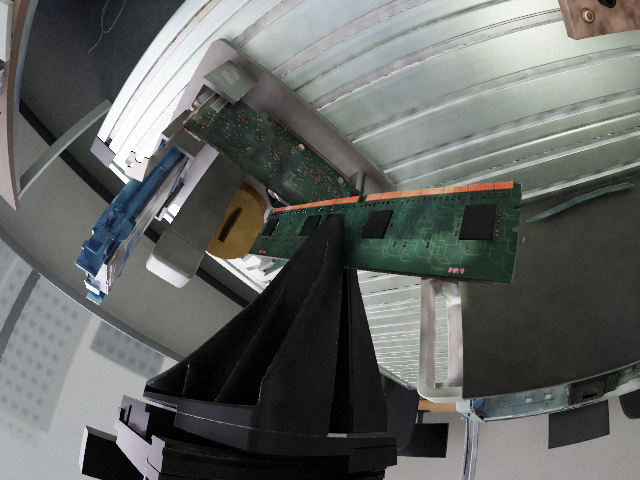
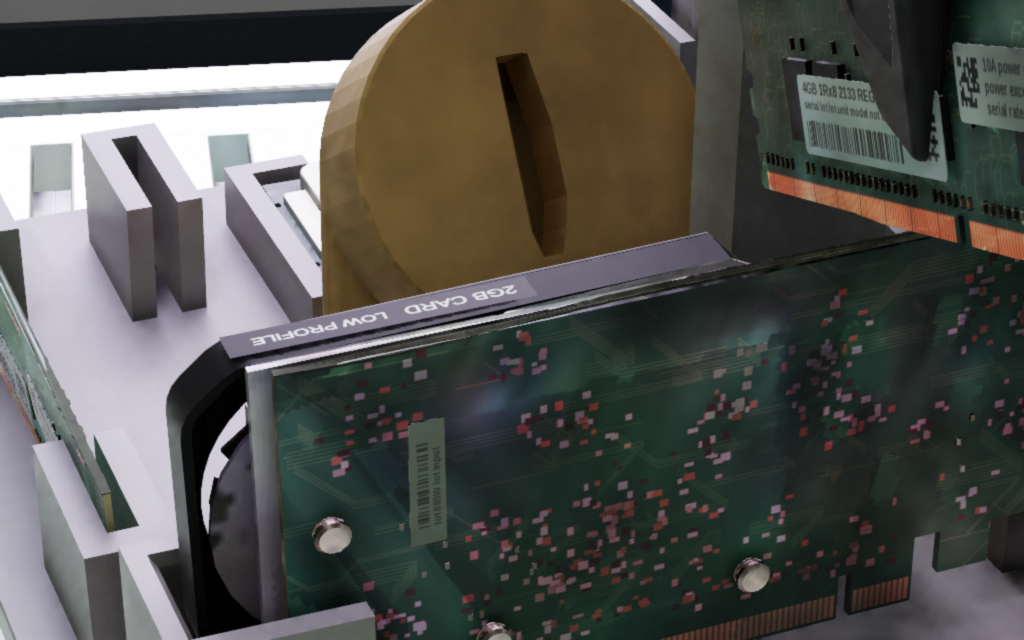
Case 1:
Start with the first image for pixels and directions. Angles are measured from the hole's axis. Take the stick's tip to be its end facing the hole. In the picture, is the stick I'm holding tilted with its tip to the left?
Yes
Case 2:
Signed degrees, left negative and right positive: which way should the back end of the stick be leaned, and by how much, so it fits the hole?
-12°
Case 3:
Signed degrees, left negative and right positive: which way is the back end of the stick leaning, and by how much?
+12°
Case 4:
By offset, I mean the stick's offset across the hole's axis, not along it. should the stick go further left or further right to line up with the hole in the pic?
further left
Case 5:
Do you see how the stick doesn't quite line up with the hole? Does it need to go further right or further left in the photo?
It needs to go further left.
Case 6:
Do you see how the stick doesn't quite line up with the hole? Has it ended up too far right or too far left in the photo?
It's ended up too far right.
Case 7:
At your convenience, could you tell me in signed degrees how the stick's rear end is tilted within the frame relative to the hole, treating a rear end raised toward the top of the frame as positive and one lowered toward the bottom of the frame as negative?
+4°
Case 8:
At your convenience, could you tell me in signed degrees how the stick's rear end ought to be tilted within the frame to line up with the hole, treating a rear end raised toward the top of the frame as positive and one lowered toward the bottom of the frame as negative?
-4°
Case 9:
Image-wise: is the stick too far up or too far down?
Too far down
